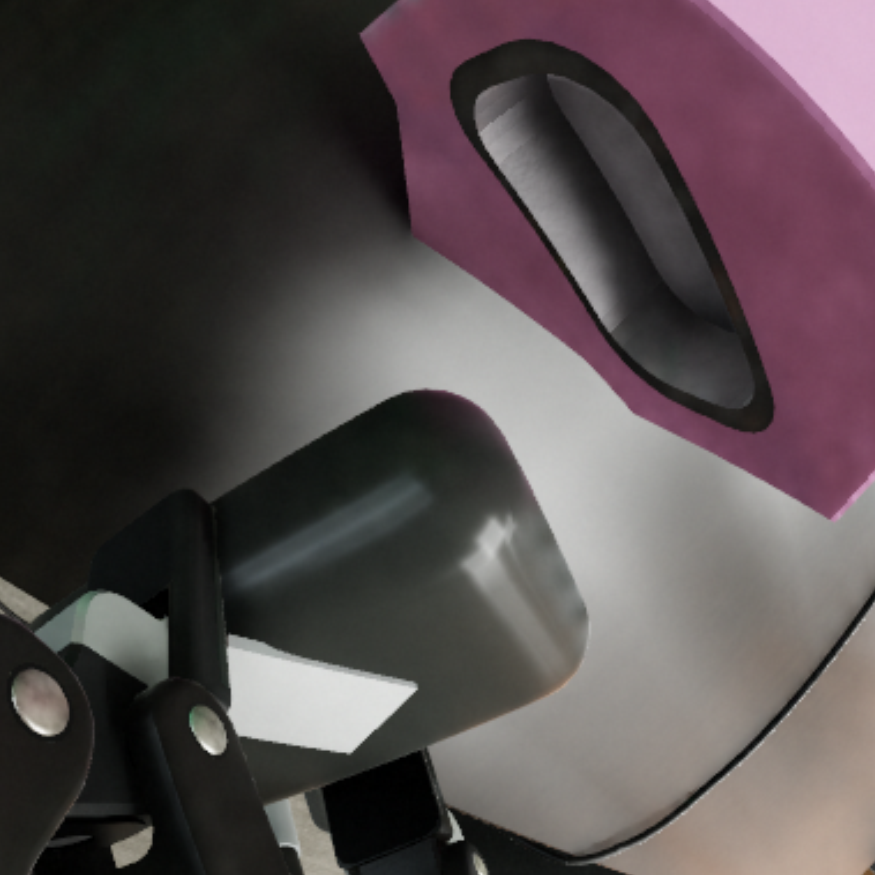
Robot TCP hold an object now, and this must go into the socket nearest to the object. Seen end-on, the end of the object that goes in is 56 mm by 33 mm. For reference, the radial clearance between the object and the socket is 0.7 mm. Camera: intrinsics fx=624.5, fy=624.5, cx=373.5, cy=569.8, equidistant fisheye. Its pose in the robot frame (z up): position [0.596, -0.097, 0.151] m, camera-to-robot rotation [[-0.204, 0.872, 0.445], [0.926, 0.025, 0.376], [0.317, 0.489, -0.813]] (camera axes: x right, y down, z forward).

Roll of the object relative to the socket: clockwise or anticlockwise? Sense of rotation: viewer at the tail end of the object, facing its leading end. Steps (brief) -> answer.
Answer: Across its leading end, its midline runs from x=527, y=482 to x=572, y=571
Matched to the socket, that would run from x=529, y=487 to x=570, y=566
So it's rolled about 6° clockwise
=> clockwise
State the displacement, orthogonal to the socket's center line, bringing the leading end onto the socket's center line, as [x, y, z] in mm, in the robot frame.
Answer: [-14.5, -20.1, -1.0]
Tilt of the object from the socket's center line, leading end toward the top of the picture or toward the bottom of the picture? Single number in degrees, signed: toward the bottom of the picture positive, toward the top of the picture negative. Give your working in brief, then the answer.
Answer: Leading end at x=548, y=523
50 mm back along its center line: x=277, y=656
If it were straight, that would be at x=319, y=738
The difference has a component of 88.2 px toward the top of the picture
At about 5.98 px/mm, that's 88.2 / 5.98 = 14.7 mm
Its tail end leans asin(14.7 / 50) = 17° that way, so its leading end points toward the bottom of the picture
=> +17
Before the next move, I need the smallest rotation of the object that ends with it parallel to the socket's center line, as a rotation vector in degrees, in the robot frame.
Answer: [-9, -13, 10]
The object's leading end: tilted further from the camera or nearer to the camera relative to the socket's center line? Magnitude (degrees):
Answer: 7° nearer
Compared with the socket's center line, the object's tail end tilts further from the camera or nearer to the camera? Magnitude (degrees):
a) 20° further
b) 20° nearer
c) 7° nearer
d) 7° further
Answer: d
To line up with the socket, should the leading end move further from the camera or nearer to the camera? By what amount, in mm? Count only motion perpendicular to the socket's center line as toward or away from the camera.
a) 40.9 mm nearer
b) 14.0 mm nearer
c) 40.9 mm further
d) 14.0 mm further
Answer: b
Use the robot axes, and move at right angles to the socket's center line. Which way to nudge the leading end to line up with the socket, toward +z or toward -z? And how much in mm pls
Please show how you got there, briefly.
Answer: Move toward the bottom of the picture ≈ -20.5 mm, along [0.47, 0.65, 0.60]
Move further from the camera ≈ -14.0 mm, along [0.35, 0.49, -0.80]
z: -20.5 × 0.6 + -14.0 × -0.8 = -1.1 mm
=> 1.1 mm -z
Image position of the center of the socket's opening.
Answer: x=621, y=253
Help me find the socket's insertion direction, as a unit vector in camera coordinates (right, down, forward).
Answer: [0.71, -0.69, -0.14]
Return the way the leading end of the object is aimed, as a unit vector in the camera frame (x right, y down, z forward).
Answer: [0.86, -0.44, -0.26]
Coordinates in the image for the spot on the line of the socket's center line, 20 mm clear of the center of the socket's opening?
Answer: x=526, y=342
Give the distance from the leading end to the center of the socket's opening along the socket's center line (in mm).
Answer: 33.5
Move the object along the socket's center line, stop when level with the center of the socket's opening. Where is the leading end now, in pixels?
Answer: x=689, y=380
